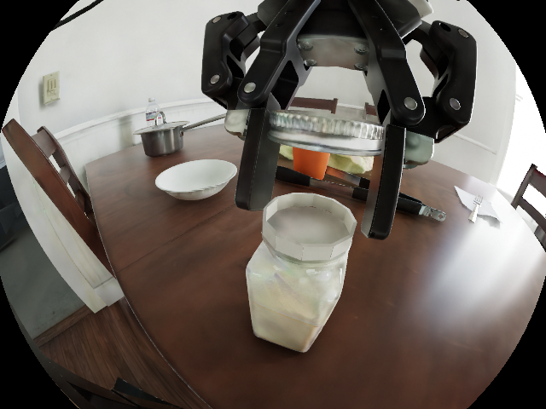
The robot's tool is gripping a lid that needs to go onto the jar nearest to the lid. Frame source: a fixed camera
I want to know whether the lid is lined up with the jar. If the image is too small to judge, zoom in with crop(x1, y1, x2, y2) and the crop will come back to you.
crop(240, 30, 480, 270)
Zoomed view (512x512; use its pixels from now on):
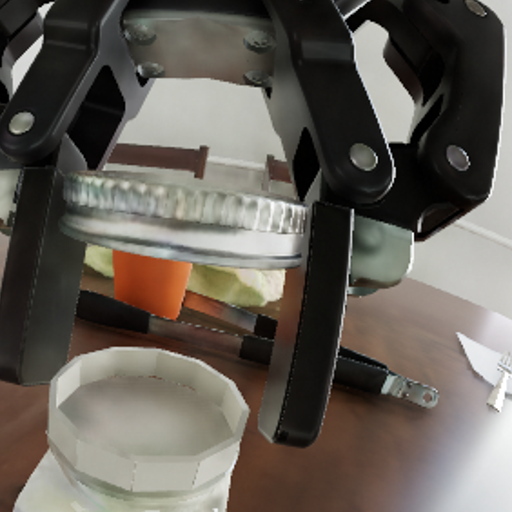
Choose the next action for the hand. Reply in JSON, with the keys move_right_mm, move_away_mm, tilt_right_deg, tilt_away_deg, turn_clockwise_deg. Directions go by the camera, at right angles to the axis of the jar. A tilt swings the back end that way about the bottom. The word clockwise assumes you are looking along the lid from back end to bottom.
{"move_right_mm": -2.1, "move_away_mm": -9.4, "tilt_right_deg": -1, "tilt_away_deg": -1, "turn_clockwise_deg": 0}
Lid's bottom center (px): (182, 235)
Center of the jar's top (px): (150, 393)
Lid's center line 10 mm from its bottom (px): (188, 181)
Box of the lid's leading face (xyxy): [58, 214, 303, 273]
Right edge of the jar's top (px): (248, 409)
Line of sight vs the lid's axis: 80°
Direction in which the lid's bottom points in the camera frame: [-0.04, 0.86, 0.50]
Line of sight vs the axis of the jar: 57°
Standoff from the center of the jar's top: 28.1 mm
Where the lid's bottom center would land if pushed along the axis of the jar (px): (164, 370)
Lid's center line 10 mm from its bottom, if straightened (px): (188, 181)
